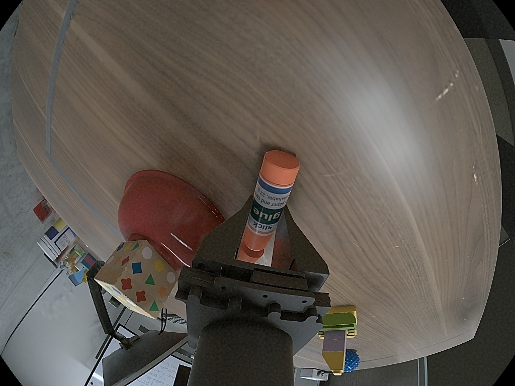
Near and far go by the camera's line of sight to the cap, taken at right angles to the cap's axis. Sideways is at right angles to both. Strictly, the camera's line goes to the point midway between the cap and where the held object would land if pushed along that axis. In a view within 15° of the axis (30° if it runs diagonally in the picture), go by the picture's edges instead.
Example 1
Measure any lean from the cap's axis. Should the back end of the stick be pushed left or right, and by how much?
Right, 15°
